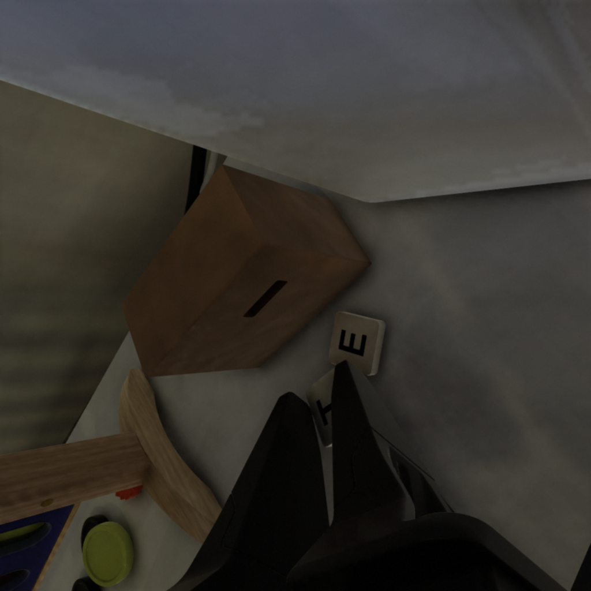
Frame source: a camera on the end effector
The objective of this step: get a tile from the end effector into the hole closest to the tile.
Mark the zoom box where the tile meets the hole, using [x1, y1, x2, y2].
[210, 270, 370, 430]
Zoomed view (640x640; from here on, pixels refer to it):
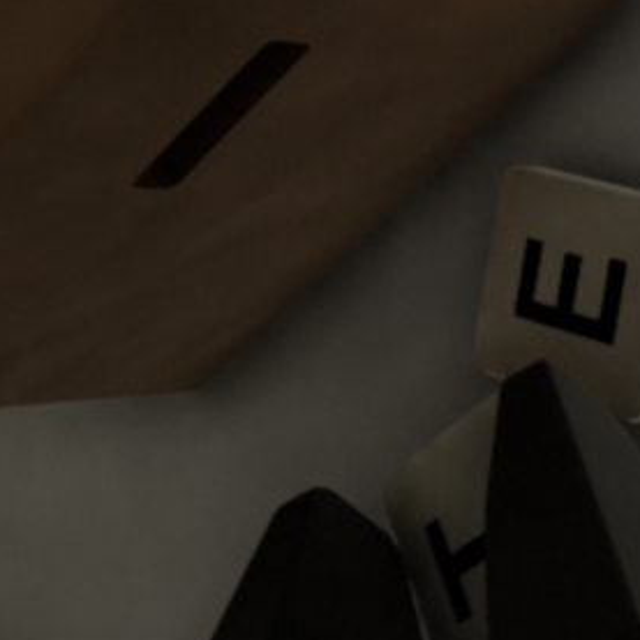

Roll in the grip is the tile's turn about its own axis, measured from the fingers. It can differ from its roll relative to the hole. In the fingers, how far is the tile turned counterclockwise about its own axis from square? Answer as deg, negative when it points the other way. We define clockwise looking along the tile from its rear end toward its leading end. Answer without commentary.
18

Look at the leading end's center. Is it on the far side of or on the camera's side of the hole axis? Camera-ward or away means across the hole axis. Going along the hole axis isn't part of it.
Far side

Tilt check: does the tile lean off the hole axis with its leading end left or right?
Right

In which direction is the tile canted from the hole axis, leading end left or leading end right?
Right

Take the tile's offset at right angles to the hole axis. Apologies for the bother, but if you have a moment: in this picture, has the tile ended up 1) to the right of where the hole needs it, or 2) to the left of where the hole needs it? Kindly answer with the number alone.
1

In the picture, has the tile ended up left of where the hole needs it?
No

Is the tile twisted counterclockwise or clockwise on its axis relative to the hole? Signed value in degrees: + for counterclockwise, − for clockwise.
9

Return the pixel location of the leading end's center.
(461, 428)

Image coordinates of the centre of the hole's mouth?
(218, 117)

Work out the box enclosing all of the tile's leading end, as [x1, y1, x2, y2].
[372, 370, 557, 482]

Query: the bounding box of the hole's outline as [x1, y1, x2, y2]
[127, 39, 313, 189]

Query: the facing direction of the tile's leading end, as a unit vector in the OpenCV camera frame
[-0.31, -0.84, 0.45]

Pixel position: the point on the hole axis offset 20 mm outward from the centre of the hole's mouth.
(321, 323)

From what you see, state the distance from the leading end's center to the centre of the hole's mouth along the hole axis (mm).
30.8 mm

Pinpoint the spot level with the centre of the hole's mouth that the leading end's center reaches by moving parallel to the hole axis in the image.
(297, 114)
